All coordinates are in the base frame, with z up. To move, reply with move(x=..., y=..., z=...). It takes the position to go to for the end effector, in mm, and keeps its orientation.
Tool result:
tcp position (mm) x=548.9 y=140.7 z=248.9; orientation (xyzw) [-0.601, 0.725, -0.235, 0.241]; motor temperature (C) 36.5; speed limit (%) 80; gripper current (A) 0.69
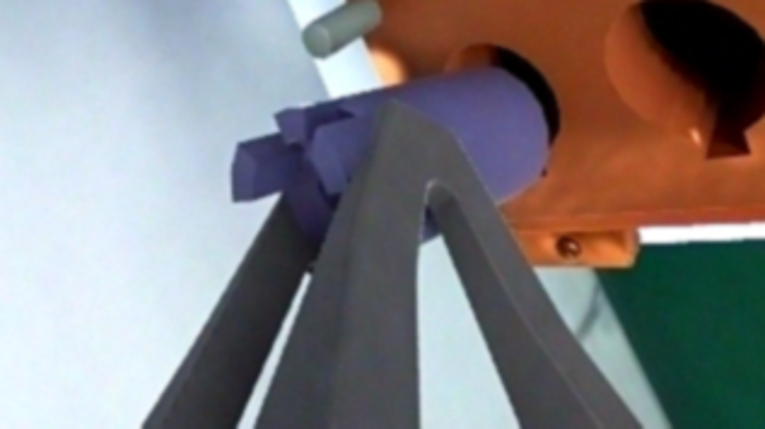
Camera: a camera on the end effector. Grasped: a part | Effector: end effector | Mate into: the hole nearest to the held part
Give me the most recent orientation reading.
[-0.601, 0.725, -0.235, 0.241]
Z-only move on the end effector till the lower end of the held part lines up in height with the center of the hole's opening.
move(x=548.9, y=140.7, z=241.9)
